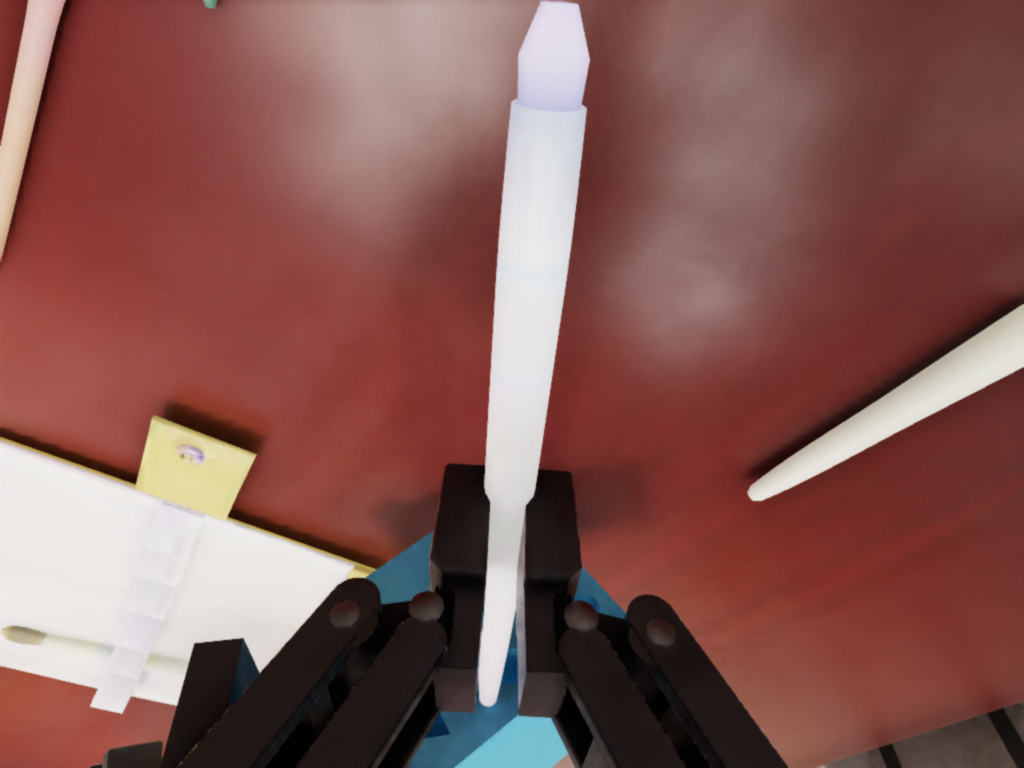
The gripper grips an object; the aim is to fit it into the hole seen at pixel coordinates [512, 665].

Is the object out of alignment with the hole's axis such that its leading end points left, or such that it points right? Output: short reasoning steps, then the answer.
Leading end at [487, 699]
50 mm back along its center line: [498, 593]
If it were straight, that would be at [411, 592]
The difference has a component of 83.7 px right
At about 4.96 px/mm, that's 83.7 / 4.96 = 16.9 mm
Its tail end leans asin(16.9 / 50) = 20° that way, so its leading end points left
So: Left

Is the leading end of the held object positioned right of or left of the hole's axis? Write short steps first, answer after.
Leading end at [487, 699], hole at [512, 665]
Gap along the axis ≈ 0.4 mm
Pushed straight in, it lands at [488, 700]
Its miss has a component of 24.0 px left
Scale that way ≈ 3.83 px/mm
Offset = 24.0 / 3.83 = 6.3 mm
So: Left

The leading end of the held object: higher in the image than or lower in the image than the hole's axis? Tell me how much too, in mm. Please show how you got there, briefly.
Leading end at [487, 699], hole at [512, 665]
Gap along the axis ≈ 0.4 mm
Pushed straight in, it lands at [488, 700]
Its miss has a component of 31.3 px down in the image
Scale that way ≈ 4.1 px/mm
Offset = 31.3 / 4.1 = 7.6 mm
So: Lower, 7.6 mm

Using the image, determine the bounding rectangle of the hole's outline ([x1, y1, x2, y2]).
[496, 648, 529, 683]

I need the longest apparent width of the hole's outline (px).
37 px

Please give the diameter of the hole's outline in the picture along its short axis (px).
32 px

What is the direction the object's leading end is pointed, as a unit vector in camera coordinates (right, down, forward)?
[-0.07, 0.76, 0.65]

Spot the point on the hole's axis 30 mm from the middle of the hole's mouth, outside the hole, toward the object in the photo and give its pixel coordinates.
[476, 605]

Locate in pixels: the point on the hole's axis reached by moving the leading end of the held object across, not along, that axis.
[512, 664]

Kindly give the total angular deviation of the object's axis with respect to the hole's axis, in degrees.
20°
